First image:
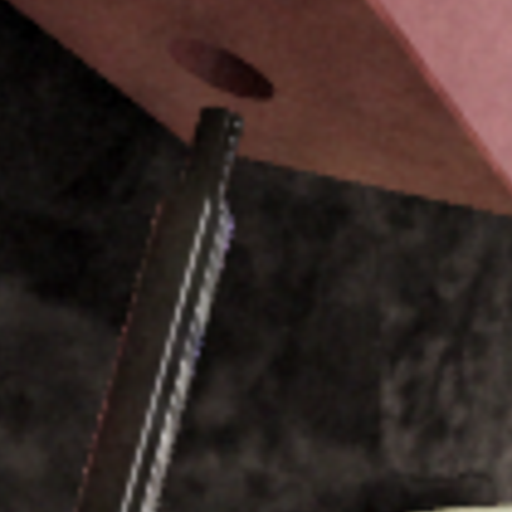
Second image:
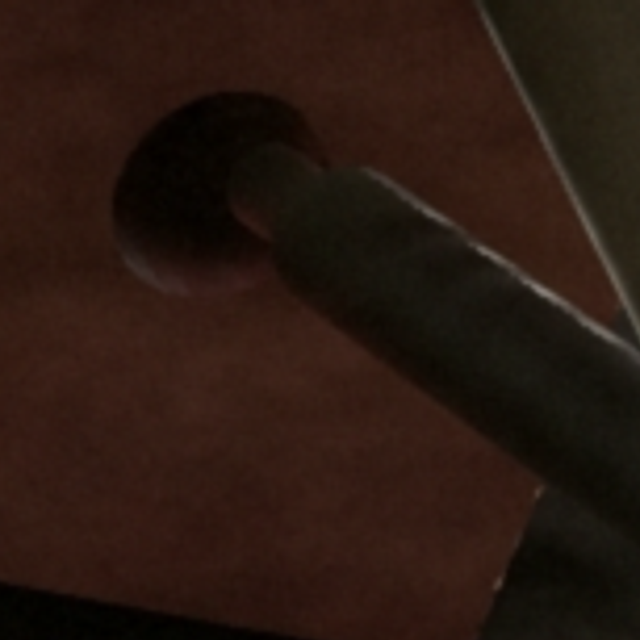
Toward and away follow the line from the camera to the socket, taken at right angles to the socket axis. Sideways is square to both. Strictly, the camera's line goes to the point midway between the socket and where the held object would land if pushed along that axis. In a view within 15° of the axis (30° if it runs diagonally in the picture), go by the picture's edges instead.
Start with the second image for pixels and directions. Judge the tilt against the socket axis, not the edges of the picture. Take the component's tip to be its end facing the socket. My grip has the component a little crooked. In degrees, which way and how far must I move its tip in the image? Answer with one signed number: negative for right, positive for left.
-8°
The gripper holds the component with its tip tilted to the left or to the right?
The tip is tilted to the left.
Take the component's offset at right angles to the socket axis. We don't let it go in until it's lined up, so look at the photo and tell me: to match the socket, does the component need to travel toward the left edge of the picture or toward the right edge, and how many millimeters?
Toward the left edge, 2.9 mm
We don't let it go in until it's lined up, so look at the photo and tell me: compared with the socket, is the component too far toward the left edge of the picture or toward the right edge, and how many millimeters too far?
Toward the right edge, 2.9 mm
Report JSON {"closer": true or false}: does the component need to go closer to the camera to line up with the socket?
{"closer": false}
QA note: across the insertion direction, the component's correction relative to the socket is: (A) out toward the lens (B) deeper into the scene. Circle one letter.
B
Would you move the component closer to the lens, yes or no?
No
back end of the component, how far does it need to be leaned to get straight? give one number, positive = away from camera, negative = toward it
+9°
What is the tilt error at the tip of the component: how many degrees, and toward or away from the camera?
9° away from the camera
